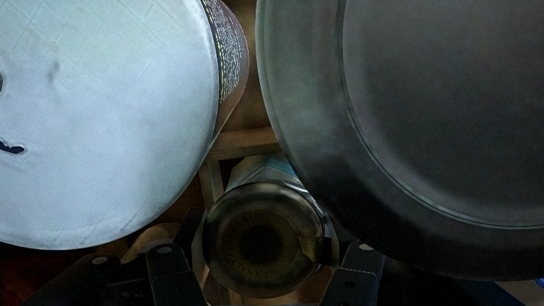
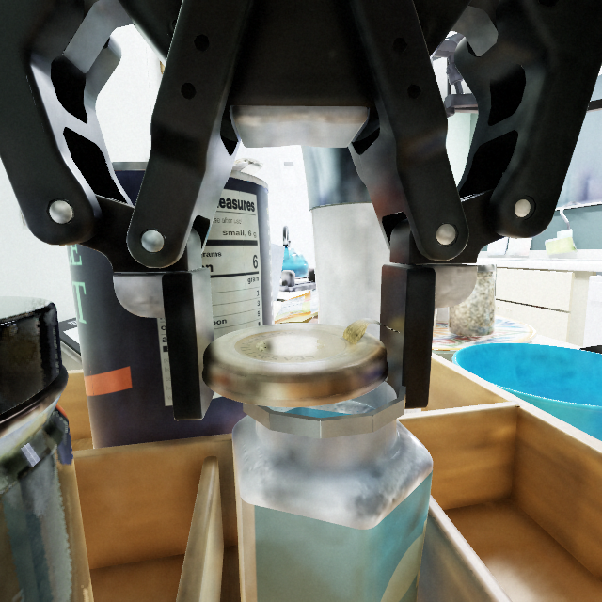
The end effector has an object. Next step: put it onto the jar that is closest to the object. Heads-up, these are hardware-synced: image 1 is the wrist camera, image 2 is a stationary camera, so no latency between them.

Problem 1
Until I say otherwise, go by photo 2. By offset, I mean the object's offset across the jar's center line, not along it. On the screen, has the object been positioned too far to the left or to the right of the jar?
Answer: It has been positioned too far to the left.

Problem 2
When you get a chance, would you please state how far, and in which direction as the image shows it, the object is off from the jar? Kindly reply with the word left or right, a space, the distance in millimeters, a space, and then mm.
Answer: left 7.4 mm

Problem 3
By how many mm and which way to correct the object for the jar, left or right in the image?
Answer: 7.4 mm right

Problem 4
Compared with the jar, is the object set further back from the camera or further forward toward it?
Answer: Further back

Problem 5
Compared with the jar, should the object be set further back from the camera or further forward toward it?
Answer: Further forward
